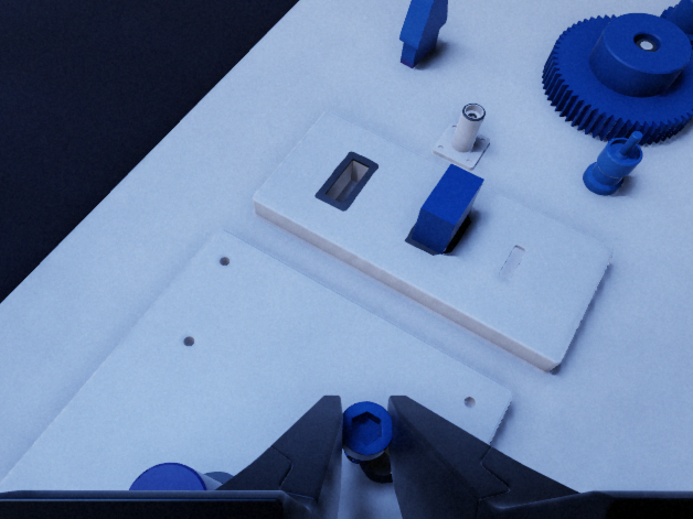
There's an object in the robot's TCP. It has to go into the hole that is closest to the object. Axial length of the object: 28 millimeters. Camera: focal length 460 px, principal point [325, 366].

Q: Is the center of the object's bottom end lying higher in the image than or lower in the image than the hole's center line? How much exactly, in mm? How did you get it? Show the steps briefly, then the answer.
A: Bottom at [357, 449], hole at [382, 460]
Gap along the axis ≈ 1.1 mm
Pushed straight in, it lands at [357, 450]
Its miss has a component of 9.9 px up in the image
Scale that way ≈ 3.52 px/mm
Offset = 9.9 / 3.52 = 2.8 mm
=> 2.8 mm higher
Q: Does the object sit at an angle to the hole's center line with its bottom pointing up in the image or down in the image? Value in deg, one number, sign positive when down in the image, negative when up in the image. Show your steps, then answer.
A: Bottom at [357, 449]
20 mm back along its center line: [363, 434]
If it were straight, that would be at [364, 435]
The difference has a component of 0.4 px up in the image
At about 4.07 px/mm, that's 0.4 / 4.07 = 0.1 mm
Its rear end leans asin(0.1 / 20) = 0° that way
=> 0
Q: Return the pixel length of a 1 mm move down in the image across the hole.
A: 3.5
